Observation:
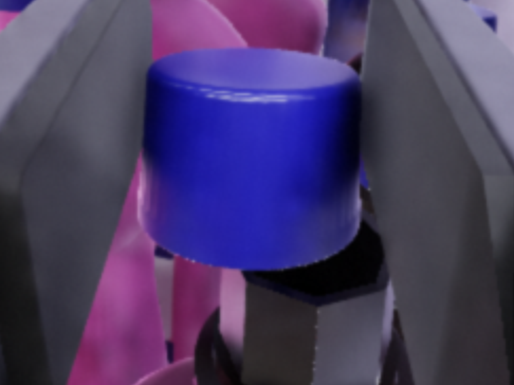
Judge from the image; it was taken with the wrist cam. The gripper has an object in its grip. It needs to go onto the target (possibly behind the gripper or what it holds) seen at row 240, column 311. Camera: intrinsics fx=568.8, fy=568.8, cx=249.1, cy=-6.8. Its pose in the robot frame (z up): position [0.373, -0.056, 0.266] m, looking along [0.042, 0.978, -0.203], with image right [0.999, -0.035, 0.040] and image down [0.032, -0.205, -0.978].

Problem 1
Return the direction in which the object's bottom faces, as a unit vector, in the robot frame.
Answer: [0.00, -0.12, -0.99]

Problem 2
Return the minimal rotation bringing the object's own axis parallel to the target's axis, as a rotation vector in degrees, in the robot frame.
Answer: [7, 0, 0]

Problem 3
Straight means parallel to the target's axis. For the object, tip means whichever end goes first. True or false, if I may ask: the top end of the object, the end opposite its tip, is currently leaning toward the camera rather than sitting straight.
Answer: False

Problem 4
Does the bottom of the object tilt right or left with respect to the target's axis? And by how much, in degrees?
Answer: Right, 1°

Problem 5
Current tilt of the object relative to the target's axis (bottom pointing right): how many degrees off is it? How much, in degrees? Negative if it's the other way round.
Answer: 1

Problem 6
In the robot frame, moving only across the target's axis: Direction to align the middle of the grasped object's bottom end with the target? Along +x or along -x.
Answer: +x

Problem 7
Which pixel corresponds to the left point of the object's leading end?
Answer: [141, 201]

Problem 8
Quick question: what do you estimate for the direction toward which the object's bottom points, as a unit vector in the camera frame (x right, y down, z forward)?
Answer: [-0.04, 1.00, 0.09]

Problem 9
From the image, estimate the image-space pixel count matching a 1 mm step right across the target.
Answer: 7.7

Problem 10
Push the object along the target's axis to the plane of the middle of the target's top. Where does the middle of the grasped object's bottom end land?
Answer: [247, 237]

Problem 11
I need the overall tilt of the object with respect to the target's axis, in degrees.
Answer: 7°
